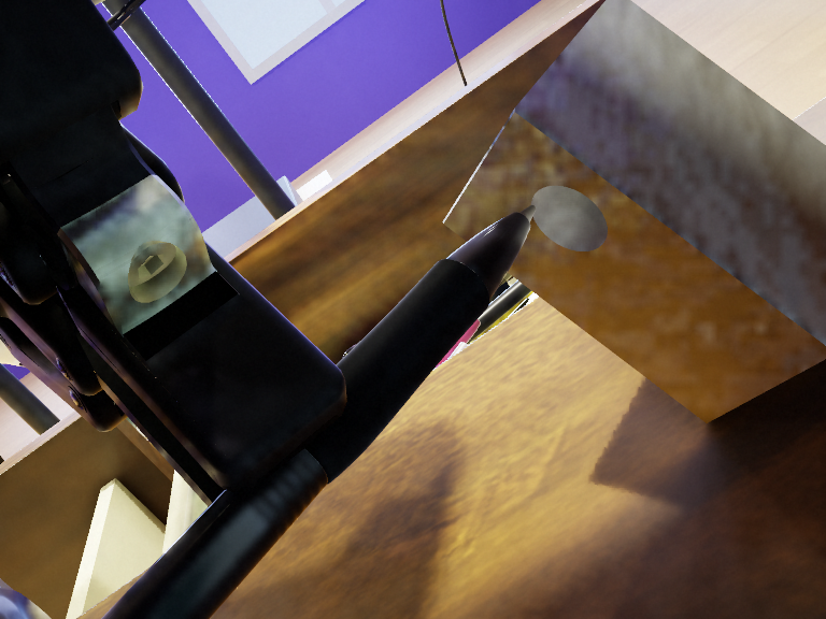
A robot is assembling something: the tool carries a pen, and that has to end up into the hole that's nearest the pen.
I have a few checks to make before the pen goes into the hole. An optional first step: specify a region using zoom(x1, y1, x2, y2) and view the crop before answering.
zoom(360, 150, 640, 430)
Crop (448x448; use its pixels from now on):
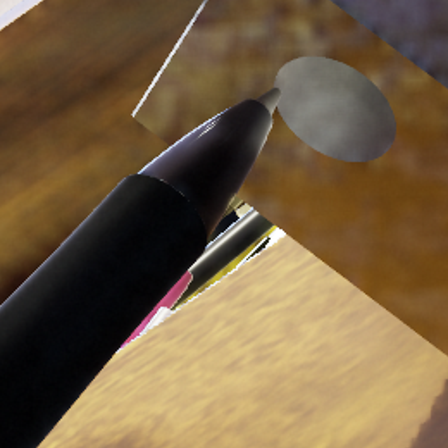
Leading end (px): (278, 90)
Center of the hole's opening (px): (333, 110)
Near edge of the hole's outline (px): (362, 73)
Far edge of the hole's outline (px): (307, 144)
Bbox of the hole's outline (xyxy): [273, 56, 396, 161]
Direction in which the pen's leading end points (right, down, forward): [0.60, -0.64, 0.48]
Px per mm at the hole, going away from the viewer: 6.2
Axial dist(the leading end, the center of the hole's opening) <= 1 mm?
Yes
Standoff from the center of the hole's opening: 0.6 mm
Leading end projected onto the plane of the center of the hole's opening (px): (280, 87)
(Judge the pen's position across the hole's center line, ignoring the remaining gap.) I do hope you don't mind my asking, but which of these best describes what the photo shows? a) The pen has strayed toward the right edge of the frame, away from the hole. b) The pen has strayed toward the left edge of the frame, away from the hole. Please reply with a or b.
b
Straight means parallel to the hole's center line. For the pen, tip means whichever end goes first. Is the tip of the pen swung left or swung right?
It's swung right.
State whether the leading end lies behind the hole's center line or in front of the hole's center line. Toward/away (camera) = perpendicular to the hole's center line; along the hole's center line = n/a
Behind
